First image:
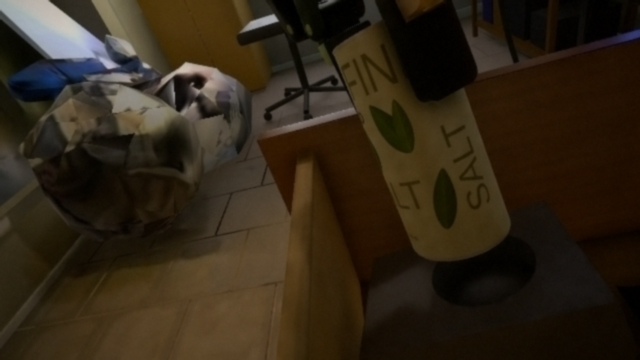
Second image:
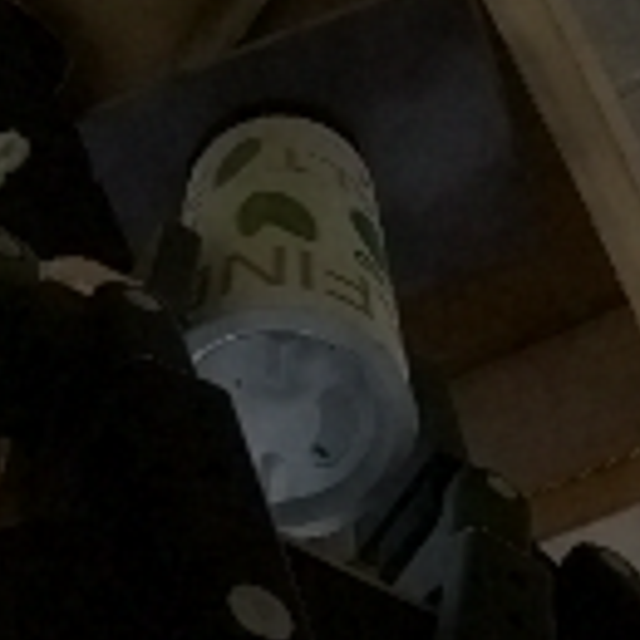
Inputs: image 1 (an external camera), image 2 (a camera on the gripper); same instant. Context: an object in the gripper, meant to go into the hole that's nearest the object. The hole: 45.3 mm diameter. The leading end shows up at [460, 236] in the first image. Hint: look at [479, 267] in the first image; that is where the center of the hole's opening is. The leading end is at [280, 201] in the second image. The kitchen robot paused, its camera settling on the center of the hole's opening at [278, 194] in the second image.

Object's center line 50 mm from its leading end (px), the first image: [419, 128]
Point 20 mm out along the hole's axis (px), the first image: [461, 232]
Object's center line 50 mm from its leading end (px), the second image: [278, 304]
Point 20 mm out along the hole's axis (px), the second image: [282, 214]
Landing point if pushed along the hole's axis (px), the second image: [276, 182]
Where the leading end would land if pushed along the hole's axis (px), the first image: [479, 271]

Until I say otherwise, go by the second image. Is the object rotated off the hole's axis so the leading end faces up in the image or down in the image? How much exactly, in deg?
Up, 8°

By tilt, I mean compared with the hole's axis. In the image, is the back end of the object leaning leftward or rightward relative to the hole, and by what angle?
Leftward, 3°

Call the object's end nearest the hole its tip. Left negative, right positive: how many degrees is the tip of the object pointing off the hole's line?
3°

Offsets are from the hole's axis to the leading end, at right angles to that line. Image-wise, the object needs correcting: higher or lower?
Lower

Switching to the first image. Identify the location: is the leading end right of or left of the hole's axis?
Left

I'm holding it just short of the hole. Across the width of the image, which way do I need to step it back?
To the right.
